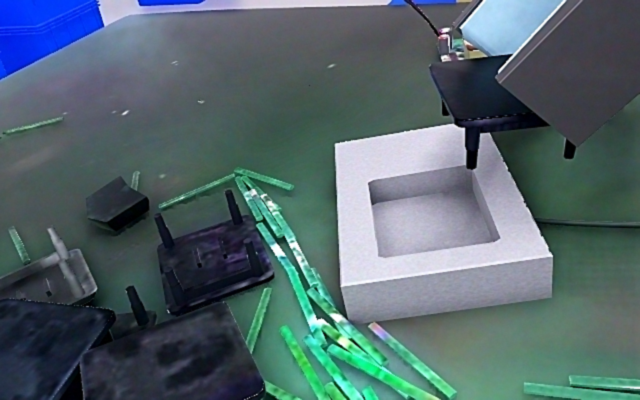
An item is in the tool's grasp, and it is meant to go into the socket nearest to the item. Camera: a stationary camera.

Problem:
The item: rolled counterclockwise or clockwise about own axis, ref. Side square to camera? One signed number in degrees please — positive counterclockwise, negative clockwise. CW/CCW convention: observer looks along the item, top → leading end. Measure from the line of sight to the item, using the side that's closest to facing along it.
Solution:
17

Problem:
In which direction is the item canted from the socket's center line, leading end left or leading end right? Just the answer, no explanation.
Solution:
Left

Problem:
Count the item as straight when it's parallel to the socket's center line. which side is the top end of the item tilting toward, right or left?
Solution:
right

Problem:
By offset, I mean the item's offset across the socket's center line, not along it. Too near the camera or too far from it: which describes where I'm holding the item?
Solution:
Too far from it.

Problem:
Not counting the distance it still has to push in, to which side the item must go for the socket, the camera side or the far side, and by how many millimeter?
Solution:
To the camera side, 6 mm.

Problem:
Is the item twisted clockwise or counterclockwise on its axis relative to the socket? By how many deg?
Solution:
Counterclockwise, 1°
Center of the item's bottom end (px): [502, 133]
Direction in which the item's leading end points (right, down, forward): [0.11, 0.83, 0.55]
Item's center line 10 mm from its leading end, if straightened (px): [502, 105]
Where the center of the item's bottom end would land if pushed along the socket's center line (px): [504, 192]
